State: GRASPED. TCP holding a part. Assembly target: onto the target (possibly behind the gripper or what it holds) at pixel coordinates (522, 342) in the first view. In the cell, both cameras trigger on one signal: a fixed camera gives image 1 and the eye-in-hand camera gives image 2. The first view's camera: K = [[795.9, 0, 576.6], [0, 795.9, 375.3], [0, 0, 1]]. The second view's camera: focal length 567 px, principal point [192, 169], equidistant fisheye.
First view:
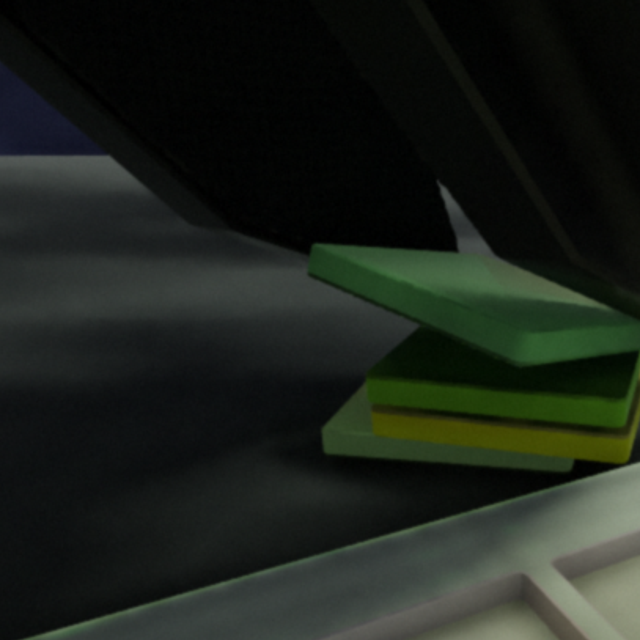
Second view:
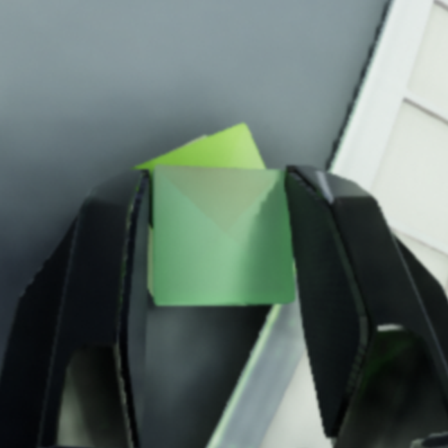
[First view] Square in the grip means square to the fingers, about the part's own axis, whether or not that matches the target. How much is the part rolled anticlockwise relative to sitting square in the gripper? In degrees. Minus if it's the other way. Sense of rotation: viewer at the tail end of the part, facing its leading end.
+2
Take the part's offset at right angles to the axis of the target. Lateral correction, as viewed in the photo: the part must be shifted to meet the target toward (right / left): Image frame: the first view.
Right
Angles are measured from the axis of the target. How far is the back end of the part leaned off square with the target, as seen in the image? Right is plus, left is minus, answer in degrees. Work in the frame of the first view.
13°
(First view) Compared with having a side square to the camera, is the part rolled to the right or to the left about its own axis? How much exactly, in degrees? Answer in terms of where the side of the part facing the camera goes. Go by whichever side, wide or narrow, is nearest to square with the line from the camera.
35 deg left
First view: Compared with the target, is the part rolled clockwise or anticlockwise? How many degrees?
23 deg clockwise
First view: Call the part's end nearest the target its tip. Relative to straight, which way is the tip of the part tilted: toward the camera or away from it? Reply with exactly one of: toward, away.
toward
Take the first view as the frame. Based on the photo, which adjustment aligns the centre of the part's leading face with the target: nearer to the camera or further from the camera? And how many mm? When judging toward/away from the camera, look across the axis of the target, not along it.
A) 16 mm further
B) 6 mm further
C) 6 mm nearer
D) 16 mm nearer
B
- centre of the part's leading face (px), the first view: [491, 314]
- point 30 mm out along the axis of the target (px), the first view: [524, 57]
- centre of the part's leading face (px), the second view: [221, 237]
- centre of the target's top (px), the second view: [212, 204]
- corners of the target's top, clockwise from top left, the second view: [125, 169], [245, 120], [297, 238], [177, 292]
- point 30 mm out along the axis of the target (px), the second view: [234, 186]
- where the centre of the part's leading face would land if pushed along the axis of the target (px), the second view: [217, 238]
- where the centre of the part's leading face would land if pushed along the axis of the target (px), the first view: [492, 361]
